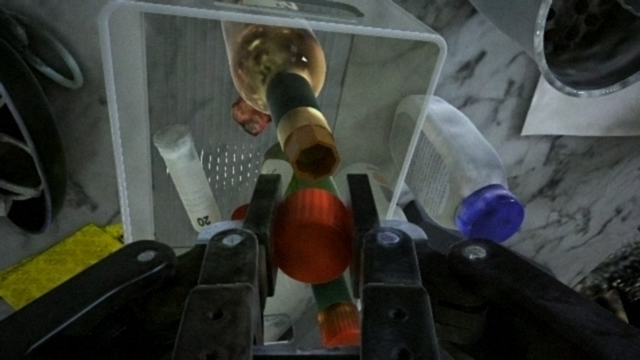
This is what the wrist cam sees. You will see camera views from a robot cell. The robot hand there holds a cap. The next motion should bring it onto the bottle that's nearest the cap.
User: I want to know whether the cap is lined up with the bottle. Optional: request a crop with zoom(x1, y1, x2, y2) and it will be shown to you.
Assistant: zoom(210, 110, 400, 300)
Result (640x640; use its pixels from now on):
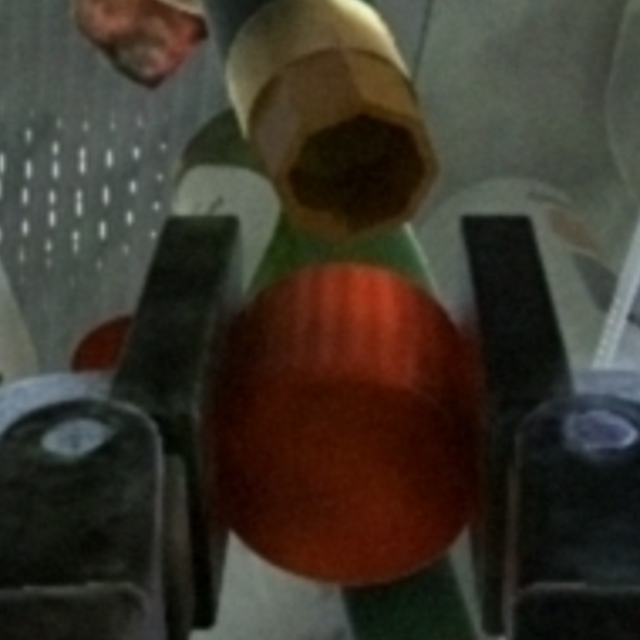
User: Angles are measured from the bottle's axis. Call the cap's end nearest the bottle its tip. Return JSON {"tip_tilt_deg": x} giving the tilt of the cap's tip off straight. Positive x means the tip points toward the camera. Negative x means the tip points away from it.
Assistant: {"tip_tilt_deg": -13.1}
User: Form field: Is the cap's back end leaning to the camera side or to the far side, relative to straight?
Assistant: The back end leans 13.1° to the camera side.
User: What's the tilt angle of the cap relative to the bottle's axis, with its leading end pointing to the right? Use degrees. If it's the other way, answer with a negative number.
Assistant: 8.5
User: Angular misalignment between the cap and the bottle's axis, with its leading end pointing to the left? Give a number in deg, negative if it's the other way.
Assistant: -8.5
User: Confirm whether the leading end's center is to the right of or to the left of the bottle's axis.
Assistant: left
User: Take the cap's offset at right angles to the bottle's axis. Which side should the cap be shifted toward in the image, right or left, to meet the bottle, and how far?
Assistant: Right, 7.5 mm
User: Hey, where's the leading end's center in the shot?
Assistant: (346,367)
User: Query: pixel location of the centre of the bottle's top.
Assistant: (355,176)
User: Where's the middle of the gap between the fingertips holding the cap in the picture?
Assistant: (347,305)
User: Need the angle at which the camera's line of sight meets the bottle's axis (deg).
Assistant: 36.7°
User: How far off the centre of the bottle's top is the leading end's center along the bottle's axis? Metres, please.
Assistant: 0.0275 m
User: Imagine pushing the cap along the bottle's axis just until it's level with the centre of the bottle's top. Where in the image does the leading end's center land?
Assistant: (292,202)
